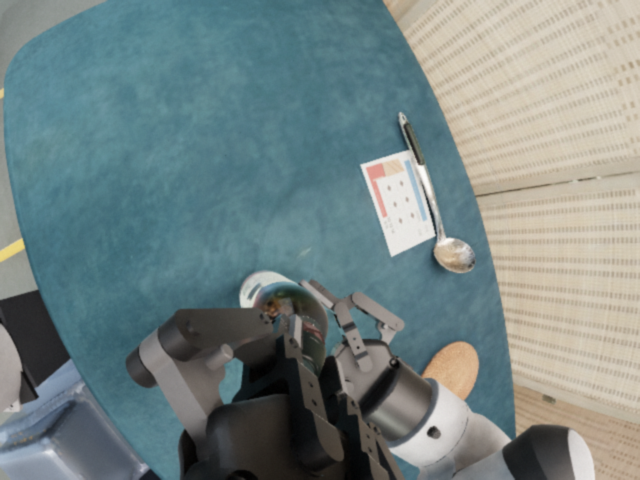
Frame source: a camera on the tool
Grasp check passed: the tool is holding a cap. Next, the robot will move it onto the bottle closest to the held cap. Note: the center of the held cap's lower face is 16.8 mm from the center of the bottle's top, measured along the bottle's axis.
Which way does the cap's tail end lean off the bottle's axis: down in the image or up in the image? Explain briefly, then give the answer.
Leading end at (302, 348)
10 mm back along its center line: (297, 359)
If it were straight, that would be at (307, 354)
The difference has a component of 5.5 px down in the image
At about 1.57 px/mm, that's 5.5 / 1.57 = 3.5 mm
Its tail end leans asin(3.5 / 10) = 20° that way, so its leading end points up in the image
Final answer: Down

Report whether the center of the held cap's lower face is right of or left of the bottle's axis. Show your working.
Leading end at (302, 348), bottle at (307, 345)
Gap along the axis ≈ 16.8 mm
Pushed straight on, it lands at (295, 340)
Its miss has a component of 12.0 px left
Scale that way ≈ 1.47 px/mm
Offset = 12.0 / 1.47 = 8.2 mm
Final answer: Left

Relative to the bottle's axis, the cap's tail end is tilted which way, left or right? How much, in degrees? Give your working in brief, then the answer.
Leading end at (302, 348)
10 mm back along its center line: (297, 359)
If it were straight, that would be at (307, 354)
The difference has a component of 8.7 px left
At about 1.69 px/mm, that's 8.7 / 1.69 = 5.1 mm
Its tail end leans asin(5.1 / 10) = 31° that way, so its leading end points right
Final answer: Left, 31 degrees

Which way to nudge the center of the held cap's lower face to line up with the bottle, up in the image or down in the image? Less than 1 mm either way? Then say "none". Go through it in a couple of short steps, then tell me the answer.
Leading end at (302, 348), bottle at (307, 345)
Gap along the axis ≈ 16.8 mm
Pushed straight on, it lands at (295, 340)
Its miss has a component of 6.1 px up in the image
Scale that way ≈ 1.4 px/mm
Offset = 6.1 / 1.4 = 4.4 mm
Final answer: Down

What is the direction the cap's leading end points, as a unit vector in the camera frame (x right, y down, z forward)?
[0.23, -0.34, 0.91]

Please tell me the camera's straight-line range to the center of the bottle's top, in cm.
20.0 cm
